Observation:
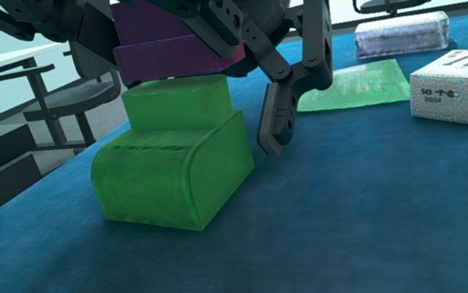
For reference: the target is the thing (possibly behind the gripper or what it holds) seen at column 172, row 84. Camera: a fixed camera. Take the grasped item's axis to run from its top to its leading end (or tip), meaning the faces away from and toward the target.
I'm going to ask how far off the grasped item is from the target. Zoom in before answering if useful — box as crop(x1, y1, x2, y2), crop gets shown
crop(100, 0, 370, 270)
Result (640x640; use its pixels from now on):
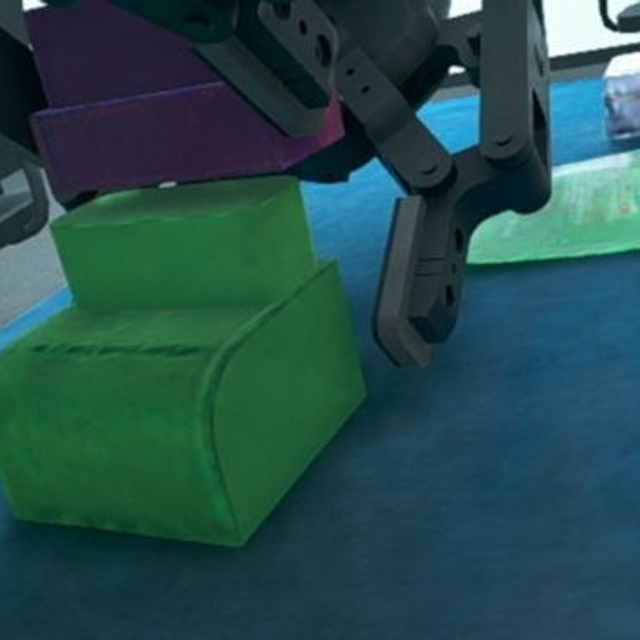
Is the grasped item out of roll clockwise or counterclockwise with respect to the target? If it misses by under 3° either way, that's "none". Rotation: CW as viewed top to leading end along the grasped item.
none
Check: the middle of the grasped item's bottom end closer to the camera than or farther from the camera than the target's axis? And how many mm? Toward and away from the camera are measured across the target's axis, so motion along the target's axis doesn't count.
farther, 4.2 mm
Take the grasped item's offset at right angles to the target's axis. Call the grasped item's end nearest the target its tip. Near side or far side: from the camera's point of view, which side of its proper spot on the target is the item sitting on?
Far side
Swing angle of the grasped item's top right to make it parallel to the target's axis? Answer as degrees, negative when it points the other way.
0
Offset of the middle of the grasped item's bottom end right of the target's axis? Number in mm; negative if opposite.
7.8
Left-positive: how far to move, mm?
7.8 mm
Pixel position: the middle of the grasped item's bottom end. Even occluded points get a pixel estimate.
(196, 167)
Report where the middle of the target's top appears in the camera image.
(170, 200)
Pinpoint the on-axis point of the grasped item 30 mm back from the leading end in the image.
(162, 35)
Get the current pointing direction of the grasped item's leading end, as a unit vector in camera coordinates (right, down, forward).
[0.21, 0.90, 0.38]
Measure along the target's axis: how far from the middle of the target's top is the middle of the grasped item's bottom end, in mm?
5.4 mm
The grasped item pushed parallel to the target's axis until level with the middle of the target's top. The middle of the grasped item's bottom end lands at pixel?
(202, 189)
